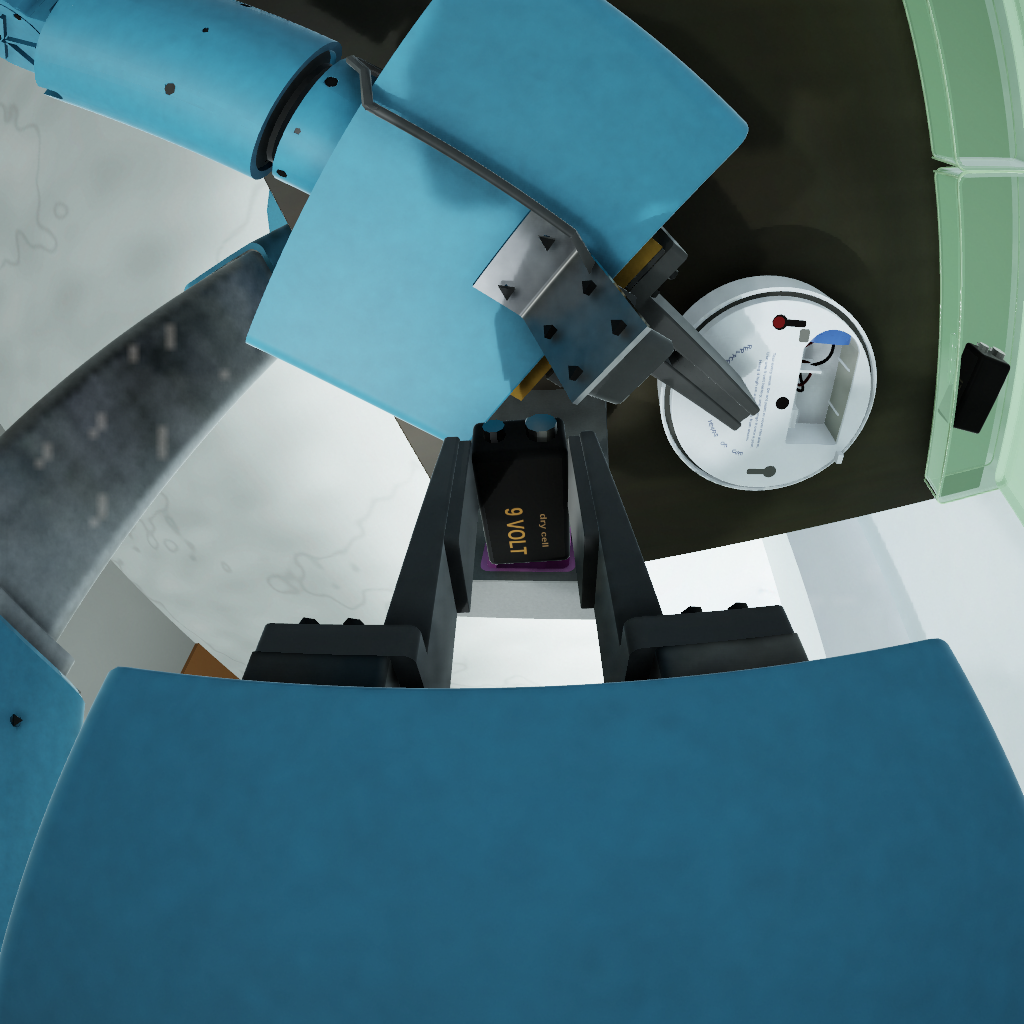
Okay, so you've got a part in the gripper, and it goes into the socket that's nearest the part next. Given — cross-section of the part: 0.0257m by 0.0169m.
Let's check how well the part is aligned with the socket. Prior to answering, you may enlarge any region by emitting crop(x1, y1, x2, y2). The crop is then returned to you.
crop(410, 330, 670, 590)
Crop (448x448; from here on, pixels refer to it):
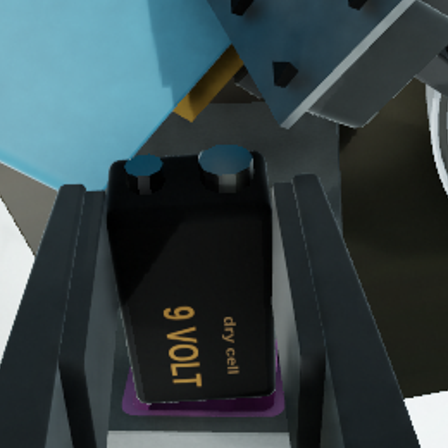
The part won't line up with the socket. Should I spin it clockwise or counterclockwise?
Spin it 7° clockwise.
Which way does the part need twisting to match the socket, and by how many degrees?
Clockwise, 7°
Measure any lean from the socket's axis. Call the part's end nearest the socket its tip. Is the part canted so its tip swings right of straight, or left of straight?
Left
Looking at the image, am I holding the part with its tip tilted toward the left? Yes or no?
Yes
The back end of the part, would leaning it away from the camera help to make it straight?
Yes
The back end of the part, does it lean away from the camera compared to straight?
No
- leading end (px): (205, 370)
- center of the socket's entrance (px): (206, 376)
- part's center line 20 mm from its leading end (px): (198, 294)
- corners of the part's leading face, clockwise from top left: (139, 342), (269, 334), (276, 400), (137, 408)
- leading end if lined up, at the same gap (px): (205, 370)
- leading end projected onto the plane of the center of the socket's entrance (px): (206, 376)
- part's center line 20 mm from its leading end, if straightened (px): (194, 289)
